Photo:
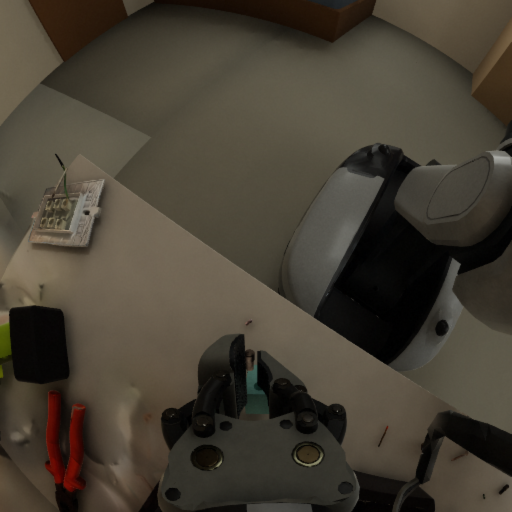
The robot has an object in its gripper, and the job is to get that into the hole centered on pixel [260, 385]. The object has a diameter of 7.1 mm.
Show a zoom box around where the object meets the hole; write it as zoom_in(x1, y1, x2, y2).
zoom_in(200, 310, 300, 410)
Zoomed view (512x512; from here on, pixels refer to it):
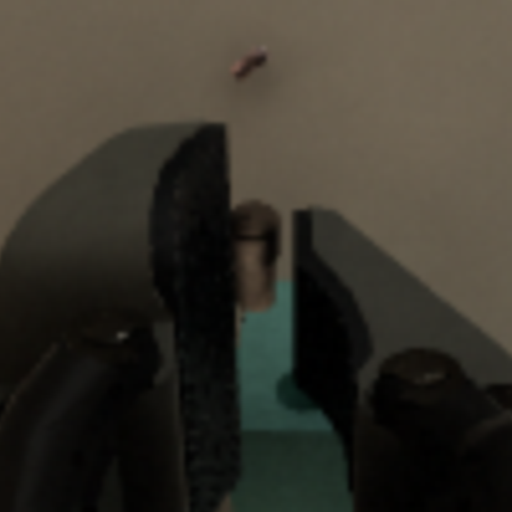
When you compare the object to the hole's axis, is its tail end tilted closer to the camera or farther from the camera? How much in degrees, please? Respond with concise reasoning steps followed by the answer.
If it were straight, the object would be seen about 51° from end-on
It's seen about 51° from end-on
Its tail end leans 51 - 51 = 0°
Answer: 0°
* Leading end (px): (255, 303)
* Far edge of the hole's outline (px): (308, 365)
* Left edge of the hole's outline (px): (274, 392)
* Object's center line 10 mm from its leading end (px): (254, 248)
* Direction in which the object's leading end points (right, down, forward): [0.01, 0.97, 0.25]
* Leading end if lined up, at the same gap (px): (304, 300)
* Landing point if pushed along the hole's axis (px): (264, 391)
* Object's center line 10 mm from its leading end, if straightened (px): (249, 248)
